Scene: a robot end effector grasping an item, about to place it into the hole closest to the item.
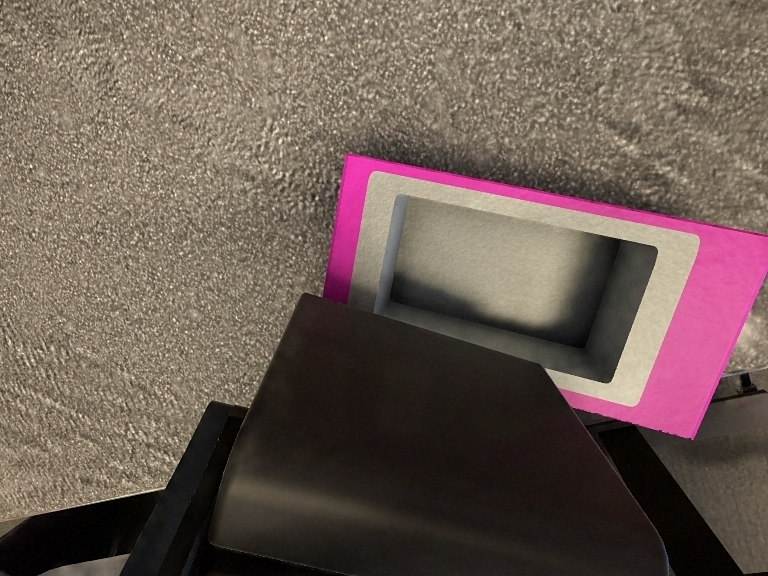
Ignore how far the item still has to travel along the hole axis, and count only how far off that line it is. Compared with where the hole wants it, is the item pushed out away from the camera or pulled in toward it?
Pushed out
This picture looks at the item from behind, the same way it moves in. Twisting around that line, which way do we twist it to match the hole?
Counterclockwise.
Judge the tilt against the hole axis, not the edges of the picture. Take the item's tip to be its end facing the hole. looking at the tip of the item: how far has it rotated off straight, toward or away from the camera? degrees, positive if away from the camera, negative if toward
-7°
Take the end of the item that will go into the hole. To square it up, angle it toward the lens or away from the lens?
Away from the lens
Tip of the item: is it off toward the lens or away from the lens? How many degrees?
Toward the lens, 7°
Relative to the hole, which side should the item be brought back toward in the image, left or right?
Right
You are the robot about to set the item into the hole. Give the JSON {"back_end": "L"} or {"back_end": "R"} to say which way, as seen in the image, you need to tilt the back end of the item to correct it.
{"back_end": "L"}
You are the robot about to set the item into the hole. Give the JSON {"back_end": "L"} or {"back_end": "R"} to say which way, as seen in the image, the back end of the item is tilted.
{"back_end": "R"}
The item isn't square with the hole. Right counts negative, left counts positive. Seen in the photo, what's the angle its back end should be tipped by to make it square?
13°
